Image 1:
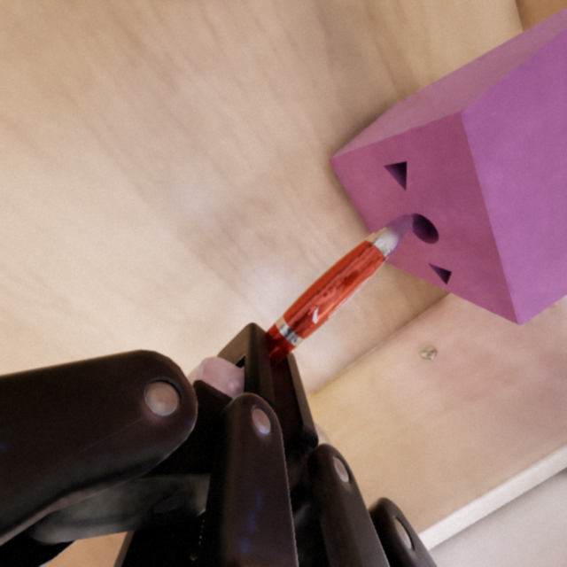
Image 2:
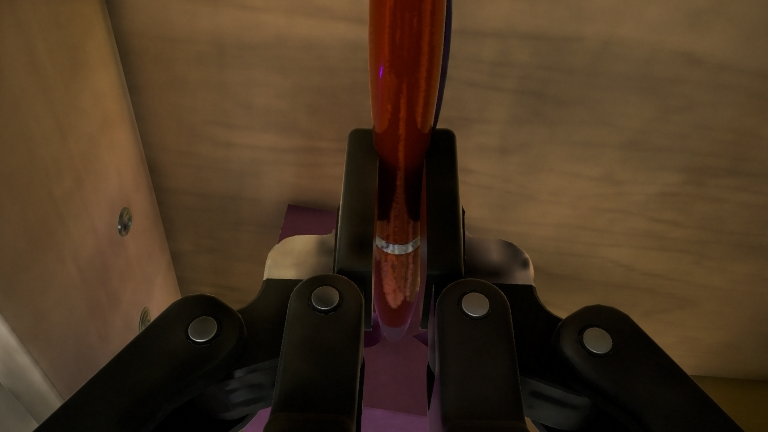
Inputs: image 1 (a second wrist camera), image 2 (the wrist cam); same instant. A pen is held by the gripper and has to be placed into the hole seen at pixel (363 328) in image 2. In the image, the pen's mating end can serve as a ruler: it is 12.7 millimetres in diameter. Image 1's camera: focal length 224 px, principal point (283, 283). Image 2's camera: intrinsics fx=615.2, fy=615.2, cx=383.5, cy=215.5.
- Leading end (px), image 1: (409, 217)
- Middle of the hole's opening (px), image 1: (422, 228)
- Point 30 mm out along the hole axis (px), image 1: (355, 280)
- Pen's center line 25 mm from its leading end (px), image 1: (352, 271)
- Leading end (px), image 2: (393, 337)
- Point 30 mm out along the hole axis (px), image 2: (374, 277)
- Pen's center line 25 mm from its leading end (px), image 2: (395, 295)
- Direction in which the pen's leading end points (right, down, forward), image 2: [-0.01, 0.62, 0.78]
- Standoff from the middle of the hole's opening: 5.0 mm
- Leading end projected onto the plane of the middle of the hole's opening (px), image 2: (391, 344)
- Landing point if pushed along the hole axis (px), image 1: (421, 208)
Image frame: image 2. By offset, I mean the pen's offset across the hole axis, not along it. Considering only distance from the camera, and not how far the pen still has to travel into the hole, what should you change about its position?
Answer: Move it farther from the camera
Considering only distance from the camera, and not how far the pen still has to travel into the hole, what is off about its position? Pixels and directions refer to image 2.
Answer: It is too close to the camera
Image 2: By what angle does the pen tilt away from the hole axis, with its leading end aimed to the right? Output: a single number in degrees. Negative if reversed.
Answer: 6
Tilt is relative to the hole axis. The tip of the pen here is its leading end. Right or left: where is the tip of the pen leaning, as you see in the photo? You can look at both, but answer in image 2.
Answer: right
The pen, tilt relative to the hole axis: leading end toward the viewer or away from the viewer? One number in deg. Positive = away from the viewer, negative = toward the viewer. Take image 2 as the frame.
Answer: 1
